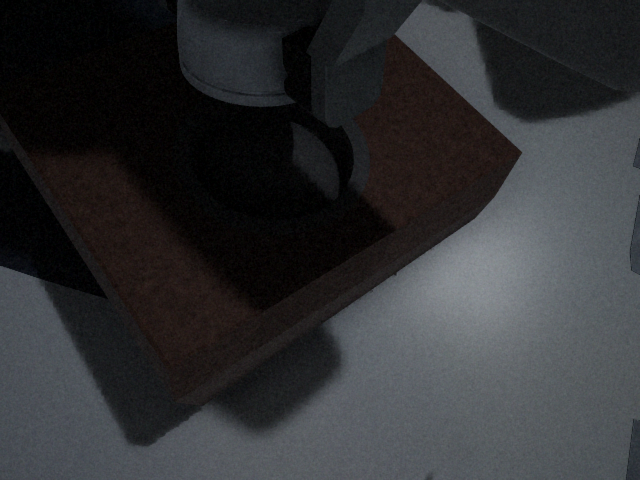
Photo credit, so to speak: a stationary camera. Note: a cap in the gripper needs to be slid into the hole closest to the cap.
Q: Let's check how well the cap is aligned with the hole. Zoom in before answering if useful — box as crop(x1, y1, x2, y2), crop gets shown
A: crop(90, 0, 440, 350)
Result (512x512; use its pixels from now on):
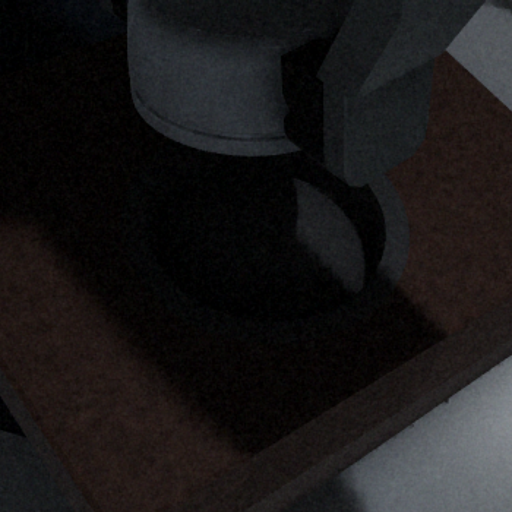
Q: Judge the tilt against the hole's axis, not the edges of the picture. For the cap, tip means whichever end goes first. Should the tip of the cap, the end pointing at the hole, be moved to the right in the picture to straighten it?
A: No
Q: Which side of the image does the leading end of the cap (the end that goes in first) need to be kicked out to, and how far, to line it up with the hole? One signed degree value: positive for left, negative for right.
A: 3°
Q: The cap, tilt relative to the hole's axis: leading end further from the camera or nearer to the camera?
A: nearer
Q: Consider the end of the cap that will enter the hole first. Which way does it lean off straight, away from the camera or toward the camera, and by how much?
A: Toward the camera, 11°
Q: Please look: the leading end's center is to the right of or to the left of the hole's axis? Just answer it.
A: left
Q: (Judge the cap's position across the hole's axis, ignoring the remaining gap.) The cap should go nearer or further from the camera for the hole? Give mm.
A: Nearer, 11 mm.
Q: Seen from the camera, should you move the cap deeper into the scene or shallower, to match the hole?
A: Shallower
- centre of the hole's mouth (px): (268, 221)
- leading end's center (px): (247, 92)
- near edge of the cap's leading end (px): (239, 158)
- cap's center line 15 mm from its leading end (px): (247, 10)
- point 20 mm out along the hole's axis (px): (275, 146)
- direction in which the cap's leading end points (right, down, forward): [-0.07, 0.69, 0.72]
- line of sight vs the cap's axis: 59°
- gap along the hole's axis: 22 mm
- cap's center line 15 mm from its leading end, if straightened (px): (252, 21)
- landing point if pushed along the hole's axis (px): (242, 176)
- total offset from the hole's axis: 12 mm
